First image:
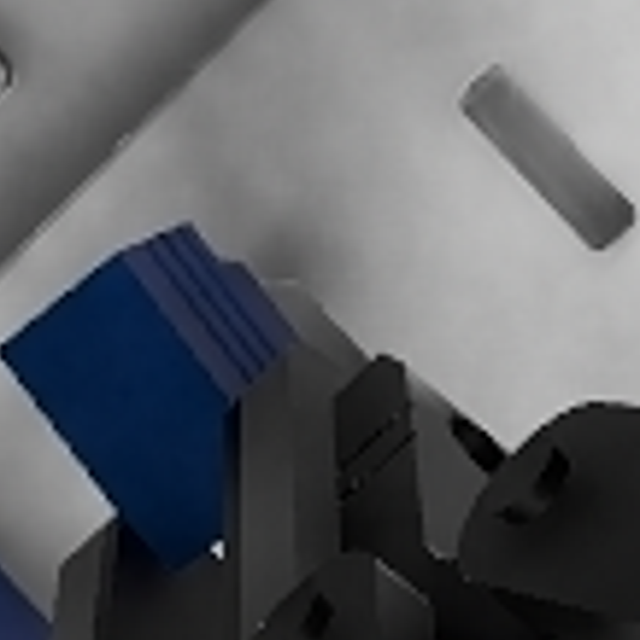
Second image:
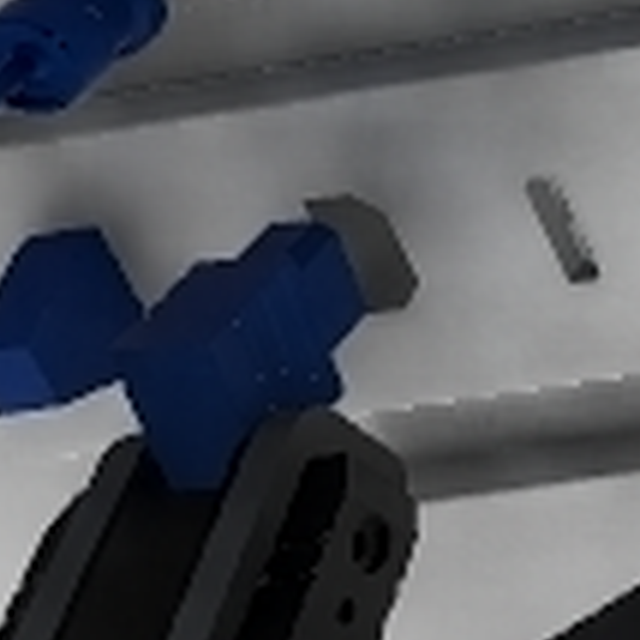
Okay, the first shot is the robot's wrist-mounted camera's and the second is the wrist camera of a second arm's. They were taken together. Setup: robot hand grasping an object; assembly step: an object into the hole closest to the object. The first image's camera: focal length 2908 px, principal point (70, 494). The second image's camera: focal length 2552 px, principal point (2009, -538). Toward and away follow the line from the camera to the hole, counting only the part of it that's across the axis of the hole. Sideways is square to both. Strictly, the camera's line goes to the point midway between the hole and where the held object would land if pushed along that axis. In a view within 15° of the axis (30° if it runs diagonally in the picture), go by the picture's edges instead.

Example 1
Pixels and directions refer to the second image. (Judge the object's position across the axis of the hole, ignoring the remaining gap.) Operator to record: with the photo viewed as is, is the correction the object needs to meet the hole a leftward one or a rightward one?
Rightward
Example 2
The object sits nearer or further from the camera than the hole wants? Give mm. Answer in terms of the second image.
Nearer, 2.9 mm.
